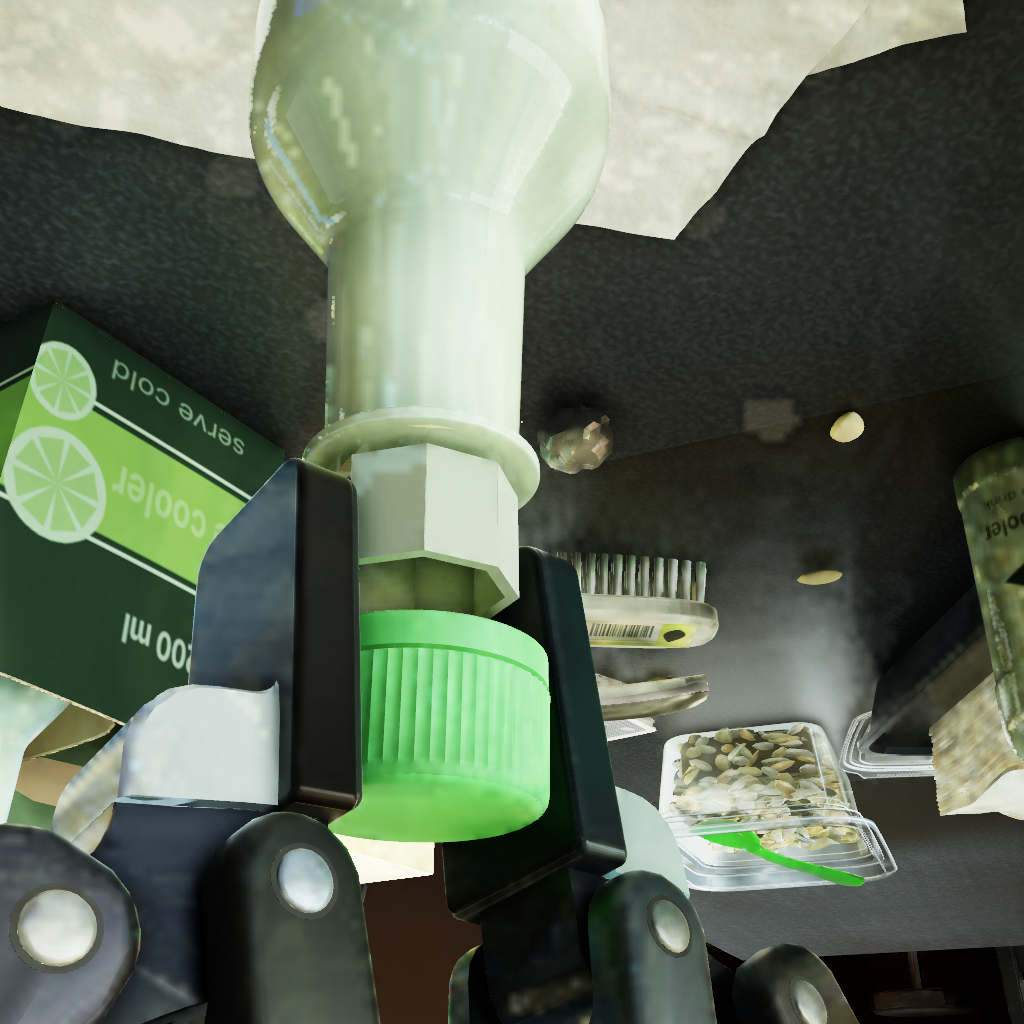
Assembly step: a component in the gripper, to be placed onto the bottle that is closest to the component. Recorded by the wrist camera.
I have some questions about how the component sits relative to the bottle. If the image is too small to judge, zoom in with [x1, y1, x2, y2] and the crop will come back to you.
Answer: [240, 500, 630, 890]
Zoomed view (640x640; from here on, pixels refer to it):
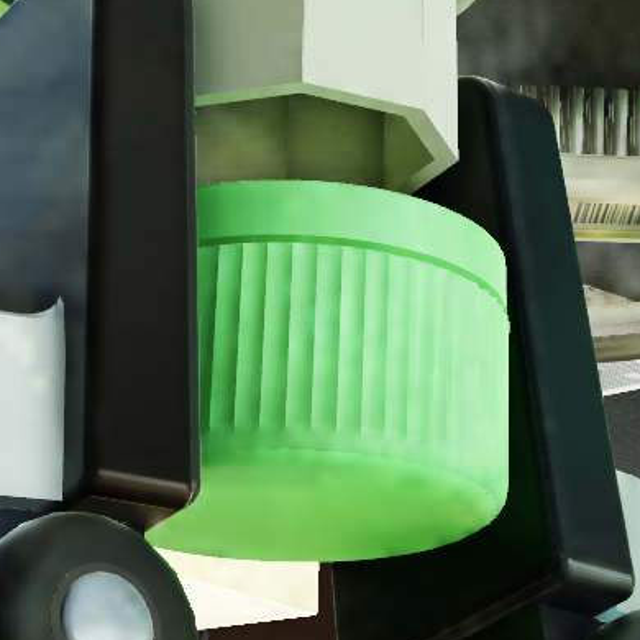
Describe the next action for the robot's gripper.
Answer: It's lined up and straight, so slide it straight on.
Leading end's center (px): (296,263)
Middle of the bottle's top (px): (294,155)
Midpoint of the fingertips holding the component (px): (242,102)
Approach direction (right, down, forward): [0.00, -0.88, 0.47]
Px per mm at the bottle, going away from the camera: 6.4
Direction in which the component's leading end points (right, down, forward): [0.00, -0.88, 0.48]
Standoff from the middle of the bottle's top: 7.1 mm
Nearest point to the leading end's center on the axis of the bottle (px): (289,260)
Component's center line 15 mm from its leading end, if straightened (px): (286,504)
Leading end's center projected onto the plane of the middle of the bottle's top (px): (300,158)
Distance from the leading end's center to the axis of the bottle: 0.6 mm
